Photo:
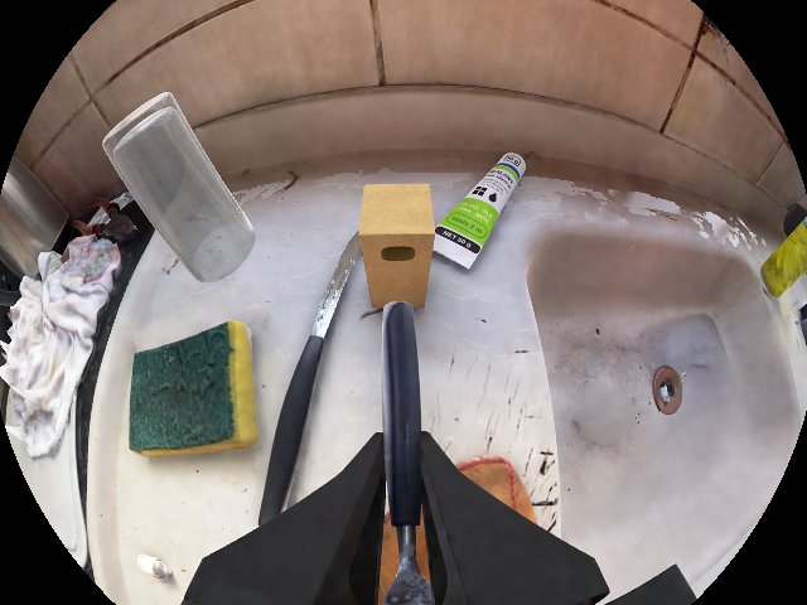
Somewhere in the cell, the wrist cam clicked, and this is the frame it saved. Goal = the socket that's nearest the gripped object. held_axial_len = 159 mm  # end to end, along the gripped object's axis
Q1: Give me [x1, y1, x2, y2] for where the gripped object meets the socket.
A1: [280, 190, 520, 430]
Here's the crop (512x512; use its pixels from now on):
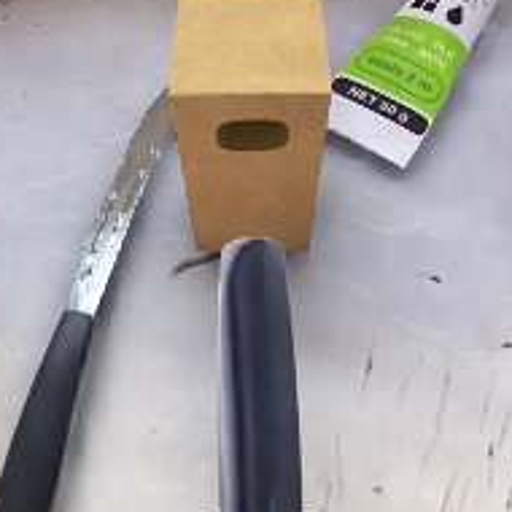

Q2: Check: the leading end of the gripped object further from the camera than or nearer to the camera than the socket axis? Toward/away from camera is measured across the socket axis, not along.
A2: further

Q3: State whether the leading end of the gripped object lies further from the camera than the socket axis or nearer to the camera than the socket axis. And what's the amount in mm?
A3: further, 2 mm

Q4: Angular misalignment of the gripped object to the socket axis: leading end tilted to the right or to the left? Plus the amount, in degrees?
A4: left, 1 deg

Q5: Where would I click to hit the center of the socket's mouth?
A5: (252, 136)

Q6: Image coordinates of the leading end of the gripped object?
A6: (252, 241)

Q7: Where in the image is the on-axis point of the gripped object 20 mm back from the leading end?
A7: (255, 337)

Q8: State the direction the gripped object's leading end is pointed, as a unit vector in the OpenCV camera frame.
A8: [-0.03, -0.87, 0.49]

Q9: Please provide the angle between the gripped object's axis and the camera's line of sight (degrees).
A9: 61 deg

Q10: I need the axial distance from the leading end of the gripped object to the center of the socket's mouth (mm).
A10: 25 mm

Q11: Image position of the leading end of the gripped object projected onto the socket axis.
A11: (253, 237)

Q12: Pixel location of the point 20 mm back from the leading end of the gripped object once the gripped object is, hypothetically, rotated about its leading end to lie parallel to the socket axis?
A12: (253, 337)

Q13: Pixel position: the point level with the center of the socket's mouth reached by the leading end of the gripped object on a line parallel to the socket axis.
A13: (251, 141)
